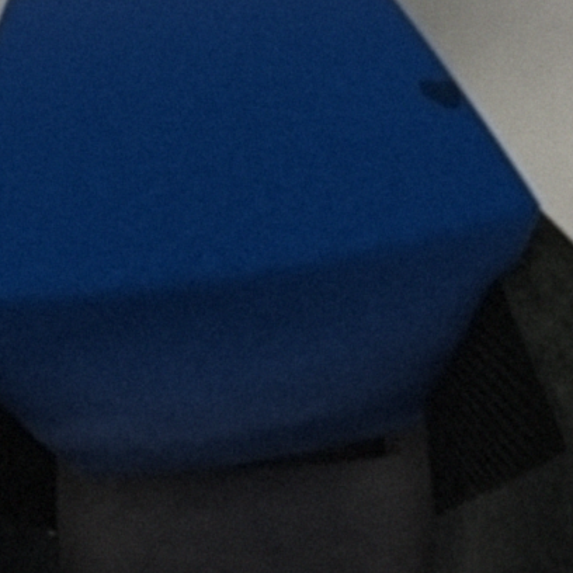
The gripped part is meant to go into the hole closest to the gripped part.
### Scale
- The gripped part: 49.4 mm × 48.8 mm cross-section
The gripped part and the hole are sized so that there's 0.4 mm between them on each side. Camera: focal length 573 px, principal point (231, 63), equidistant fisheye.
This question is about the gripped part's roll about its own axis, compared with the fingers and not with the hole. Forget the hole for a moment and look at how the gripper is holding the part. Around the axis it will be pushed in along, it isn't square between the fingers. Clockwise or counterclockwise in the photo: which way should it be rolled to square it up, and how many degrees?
clockwise, 6 degrees

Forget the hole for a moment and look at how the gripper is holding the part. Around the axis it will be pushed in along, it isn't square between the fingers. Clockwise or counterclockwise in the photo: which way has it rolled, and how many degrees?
counterclockwise, 6 degrees

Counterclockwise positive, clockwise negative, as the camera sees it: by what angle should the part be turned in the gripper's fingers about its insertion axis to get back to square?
-6°

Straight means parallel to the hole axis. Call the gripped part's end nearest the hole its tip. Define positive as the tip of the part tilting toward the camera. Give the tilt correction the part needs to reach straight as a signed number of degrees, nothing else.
6

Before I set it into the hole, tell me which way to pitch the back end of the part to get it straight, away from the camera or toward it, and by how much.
Away from the camera by 6°

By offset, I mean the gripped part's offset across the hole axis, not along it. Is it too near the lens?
Yes

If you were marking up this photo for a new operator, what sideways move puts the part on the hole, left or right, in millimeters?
Right, 2.3 mm

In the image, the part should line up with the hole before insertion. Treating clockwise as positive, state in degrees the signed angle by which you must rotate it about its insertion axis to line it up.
+8°

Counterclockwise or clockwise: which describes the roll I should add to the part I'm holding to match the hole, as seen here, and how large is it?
Clockwise, 8°.
